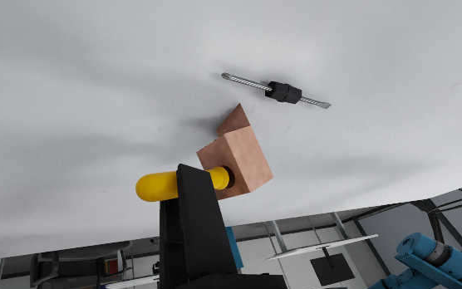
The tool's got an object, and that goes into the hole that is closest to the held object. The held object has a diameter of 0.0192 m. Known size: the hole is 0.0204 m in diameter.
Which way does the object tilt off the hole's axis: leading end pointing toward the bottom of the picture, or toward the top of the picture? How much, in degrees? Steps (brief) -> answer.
Leading end at (220, 177)
50 mm back along its center line: (172, 184)
If it were straight, that would be at (173, 201)
The difference has a component of 14.7 px toward the top of the picture
At about 1.46 px/mm, that's 14.7 / 1.46 = 10.1 mm
Its tail end leans asin(10.1 / 50) = 12° that way, so its leading end points toward the bottom of the picture
Answer: down, 12°
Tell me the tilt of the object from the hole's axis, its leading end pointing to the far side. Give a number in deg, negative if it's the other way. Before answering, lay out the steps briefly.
If it were straight, the object would be seen about 46° from end-on
It's seen about 39° from end-on
Its tail end leans 46 - 39 = 7° to the near side, so its leading end points to the far side
Answer: 7
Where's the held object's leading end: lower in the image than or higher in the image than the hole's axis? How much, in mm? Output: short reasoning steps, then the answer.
Leading end at (220, 177), hole at (225, 176)
Gap along the axis ≈ 3.3 mm
Pushed straight in, it lands at (222, 176)
Its miss has a component of 1.2 px toward the top of the picture
Scale that way ≈ 1.19 px/mm
Offset = 1.2 / 1.19 = 1.0 mm
Answer: higher, 1.0 mm
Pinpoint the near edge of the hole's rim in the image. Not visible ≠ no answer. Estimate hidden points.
(233, 172)
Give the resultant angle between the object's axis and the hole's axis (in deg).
14°
